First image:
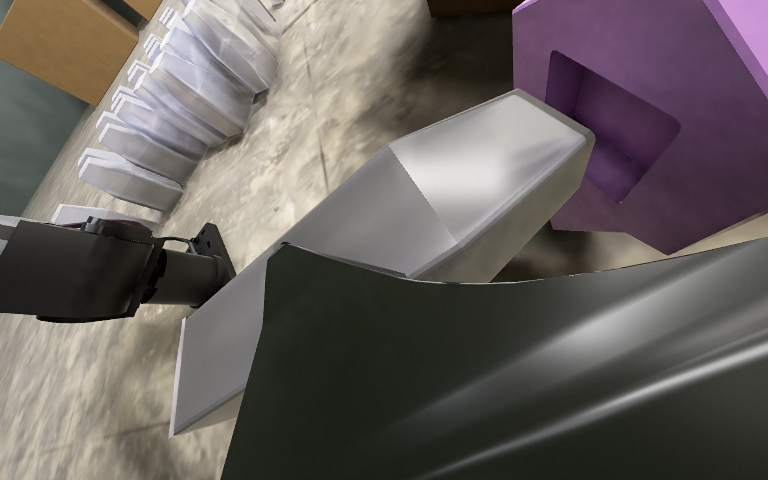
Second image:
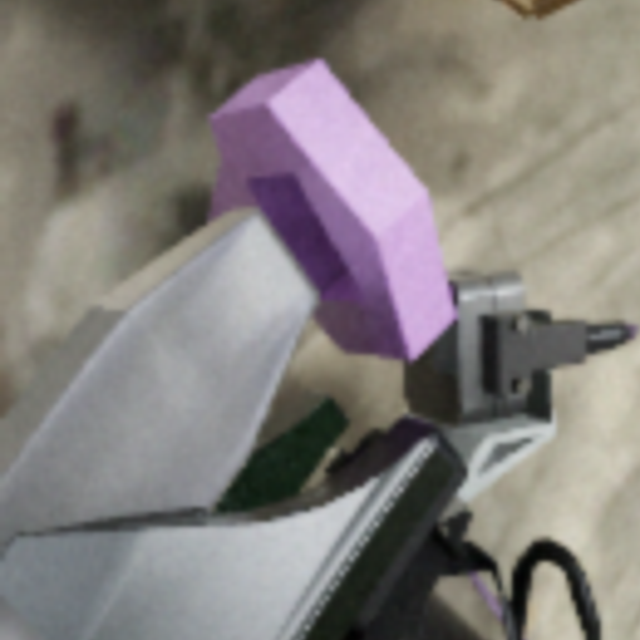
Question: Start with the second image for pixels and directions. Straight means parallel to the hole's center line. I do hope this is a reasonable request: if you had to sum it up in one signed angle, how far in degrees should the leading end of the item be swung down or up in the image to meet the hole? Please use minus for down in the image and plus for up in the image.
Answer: -4°
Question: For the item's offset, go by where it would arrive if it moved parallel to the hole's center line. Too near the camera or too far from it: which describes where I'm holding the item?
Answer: Too near the camera.
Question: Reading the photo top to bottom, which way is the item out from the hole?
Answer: Toward the top
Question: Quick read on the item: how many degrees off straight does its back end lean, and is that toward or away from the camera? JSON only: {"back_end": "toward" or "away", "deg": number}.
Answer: {"back_end": "away", "deg": 3}
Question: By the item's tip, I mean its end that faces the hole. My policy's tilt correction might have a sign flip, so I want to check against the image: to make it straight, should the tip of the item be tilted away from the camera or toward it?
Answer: The tip should be tilted away from the camera.
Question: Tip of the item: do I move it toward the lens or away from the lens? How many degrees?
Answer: Away from the lens, 3°
